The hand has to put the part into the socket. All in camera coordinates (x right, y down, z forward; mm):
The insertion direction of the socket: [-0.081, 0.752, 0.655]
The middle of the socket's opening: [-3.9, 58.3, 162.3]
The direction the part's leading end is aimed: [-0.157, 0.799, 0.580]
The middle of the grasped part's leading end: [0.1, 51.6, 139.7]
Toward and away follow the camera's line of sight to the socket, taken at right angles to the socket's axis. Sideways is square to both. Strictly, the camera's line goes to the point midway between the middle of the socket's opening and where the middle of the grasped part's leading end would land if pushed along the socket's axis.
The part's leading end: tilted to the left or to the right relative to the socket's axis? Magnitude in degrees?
4 degrees left
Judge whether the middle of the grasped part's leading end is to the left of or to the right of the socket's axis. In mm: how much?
3.8 mm right
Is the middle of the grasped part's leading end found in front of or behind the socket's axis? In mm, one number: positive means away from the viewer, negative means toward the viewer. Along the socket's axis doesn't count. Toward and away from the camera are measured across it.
-12.2
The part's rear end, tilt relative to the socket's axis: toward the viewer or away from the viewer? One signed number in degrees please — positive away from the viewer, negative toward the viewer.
6
